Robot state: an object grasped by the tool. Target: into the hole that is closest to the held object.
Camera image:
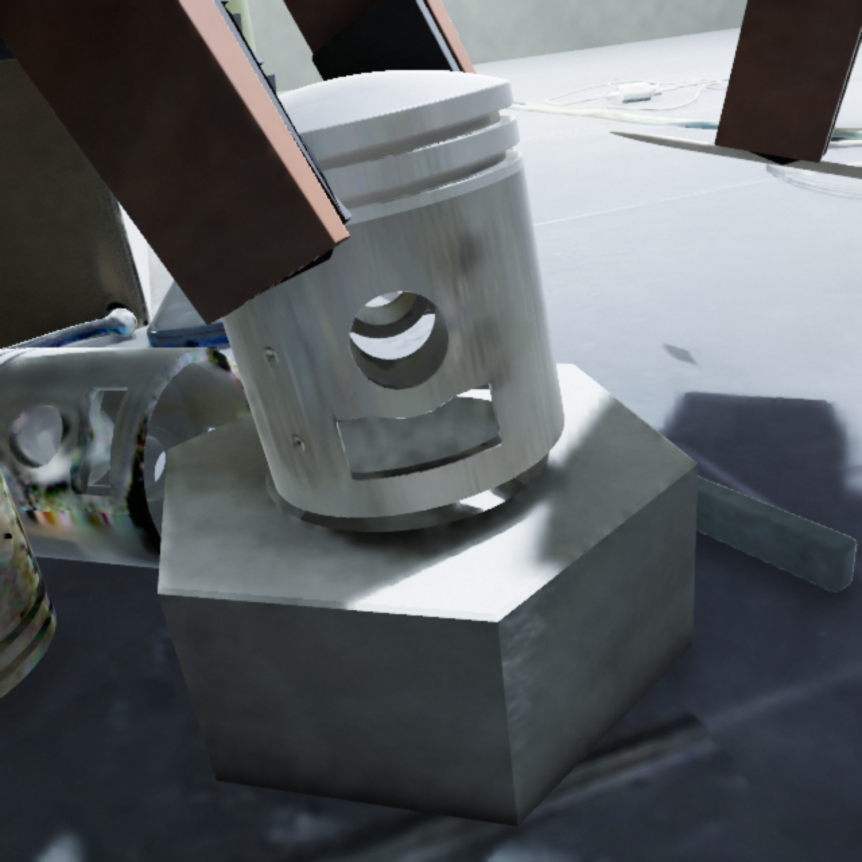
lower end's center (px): (418, 441)
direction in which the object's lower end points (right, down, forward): [0.21, 0.90, 0.38]
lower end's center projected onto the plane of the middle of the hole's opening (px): (421, 468)
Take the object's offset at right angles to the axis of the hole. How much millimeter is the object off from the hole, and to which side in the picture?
3 mm to the right
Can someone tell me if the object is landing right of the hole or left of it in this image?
It's landing right of it.
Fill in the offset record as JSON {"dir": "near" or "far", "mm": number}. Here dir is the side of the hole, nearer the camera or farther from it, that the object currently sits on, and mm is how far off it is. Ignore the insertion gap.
{"dir": "near", "mm": 7}
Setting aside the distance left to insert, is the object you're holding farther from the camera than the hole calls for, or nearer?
Nearer
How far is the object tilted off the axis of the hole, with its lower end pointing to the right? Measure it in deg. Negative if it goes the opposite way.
5
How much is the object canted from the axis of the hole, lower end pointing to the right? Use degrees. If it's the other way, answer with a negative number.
5
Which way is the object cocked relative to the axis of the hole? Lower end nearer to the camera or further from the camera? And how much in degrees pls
nearer, 3 deg
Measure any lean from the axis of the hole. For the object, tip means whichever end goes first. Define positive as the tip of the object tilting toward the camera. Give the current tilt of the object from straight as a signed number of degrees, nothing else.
3
